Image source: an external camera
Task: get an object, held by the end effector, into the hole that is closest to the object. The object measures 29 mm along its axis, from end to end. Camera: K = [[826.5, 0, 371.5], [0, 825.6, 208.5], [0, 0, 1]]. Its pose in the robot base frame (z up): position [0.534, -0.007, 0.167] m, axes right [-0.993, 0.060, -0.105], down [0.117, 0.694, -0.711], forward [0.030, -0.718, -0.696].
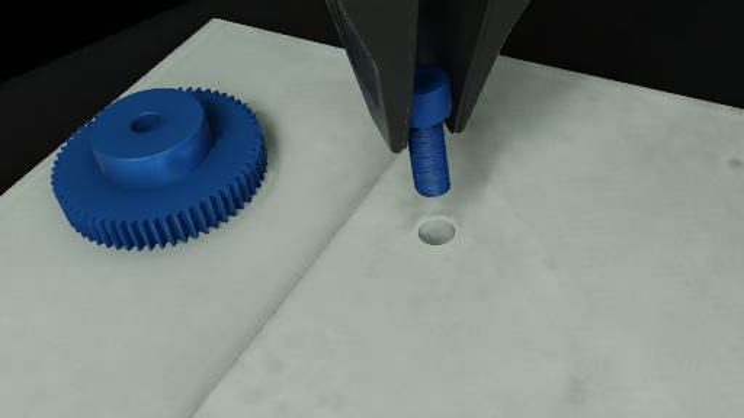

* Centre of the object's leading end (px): (432, 186)
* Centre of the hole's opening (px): (436, 231)
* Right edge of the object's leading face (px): (450, 184)
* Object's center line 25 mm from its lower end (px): (419, 93)
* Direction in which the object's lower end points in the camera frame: [0.15, 0.76, 0.63]
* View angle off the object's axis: 51.5°

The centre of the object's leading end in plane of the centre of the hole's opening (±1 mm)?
No
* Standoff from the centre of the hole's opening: 18.6 mm
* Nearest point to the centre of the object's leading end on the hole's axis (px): (432, 175)
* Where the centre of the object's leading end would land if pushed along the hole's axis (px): (436, 242)
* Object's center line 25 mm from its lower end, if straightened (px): (426, 97)

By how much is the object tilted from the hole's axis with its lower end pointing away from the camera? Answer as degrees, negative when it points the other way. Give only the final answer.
-4.4

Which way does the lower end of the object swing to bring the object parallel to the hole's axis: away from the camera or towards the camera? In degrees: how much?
Away, 4.4°

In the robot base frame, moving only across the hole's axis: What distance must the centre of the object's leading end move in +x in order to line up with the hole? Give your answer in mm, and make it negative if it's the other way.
-0.4

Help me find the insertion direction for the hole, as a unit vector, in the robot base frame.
[0.00, 0.00, -1.00]

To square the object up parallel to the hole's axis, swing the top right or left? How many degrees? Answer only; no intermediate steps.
Right, 2.9°

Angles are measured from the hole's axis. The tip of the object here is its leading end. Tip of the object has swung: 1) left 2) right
2

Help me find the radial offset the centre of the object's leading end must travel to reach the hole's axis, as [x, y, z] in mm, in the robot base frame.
[-0.4, -3.7, 0.0]

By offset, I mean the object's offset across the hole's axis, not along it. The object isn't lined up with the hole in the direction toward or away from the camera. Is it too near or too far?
Too near

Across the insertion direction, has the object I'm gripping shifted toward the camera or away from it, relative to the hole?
It has shifted toward the camera.

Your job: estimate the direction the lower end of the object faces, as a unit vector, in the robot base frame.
[-0.05, 0.08, -1.00]
